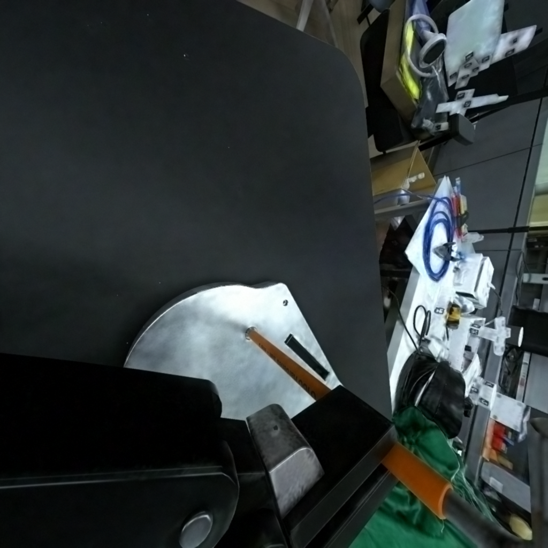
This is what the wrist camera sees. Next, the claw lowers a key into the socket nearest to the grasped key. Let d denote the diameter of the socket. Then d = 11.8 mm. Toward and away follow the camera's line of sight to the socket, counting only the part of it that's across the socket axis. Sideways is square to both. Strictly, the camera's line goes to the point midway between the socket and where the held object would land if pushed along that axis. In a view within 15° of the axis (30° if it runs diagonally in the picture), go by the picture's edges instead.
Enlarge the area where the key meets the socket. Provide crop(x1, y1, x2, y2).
crop(200, 280, 300, 380)
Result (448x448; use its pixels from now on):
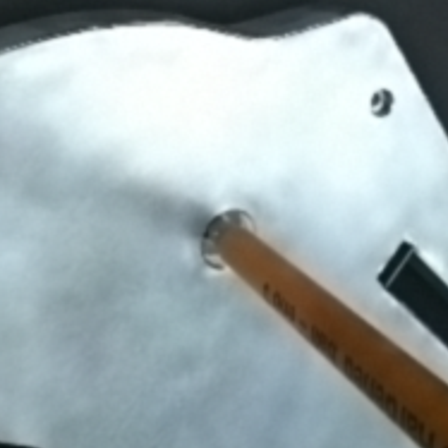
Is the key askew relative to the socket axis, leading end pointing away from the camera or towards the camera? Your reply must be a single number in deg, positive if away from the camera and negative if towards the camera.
+7
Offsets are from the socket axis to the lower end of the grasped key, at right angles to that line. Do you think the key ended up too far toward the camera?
Yes
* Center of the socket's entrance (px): (229,239)
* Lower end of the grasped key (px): (217,229)
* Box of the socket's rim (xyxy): [203, 212, 254, 267]
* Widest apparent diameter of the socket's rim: 59 px
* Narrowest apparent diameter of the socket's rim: 46 px
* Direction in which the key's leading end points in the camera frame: [-0.46, 0.00, 0.89]
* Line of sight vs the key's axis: 26 deg
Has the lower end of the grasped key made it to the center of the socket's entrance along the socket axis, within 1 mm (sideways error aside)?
Yes
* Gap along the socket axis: 1 mm
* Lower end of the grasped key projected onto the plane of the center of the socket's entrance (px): (216,228)
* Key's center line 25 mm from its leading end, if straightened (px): (273,277)
